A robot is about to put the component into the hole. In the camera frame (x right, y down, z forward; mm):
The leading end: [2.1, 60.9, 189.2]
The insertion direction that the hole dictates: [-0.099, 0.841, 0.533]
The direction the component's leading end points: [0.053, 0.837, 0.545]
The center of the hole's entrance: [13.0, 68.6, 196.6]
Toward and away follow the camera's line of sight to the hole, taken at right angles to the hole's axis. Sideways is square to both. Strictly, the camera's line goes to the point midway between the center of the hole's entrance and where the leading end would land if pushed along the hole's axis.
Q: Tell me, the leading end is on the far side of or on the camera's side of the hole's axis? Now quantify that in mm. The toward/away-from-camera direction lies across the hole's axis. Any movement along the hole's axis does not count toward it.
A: 4 mm to the camera's side

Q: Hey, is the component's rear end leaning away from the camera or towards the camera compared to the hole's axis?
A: Towards

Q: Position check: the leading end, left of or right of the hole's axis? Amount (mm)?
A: 11 mm left

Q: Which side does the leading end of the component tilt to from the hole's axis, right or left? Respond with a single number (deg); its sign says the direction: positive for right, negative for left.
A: 8
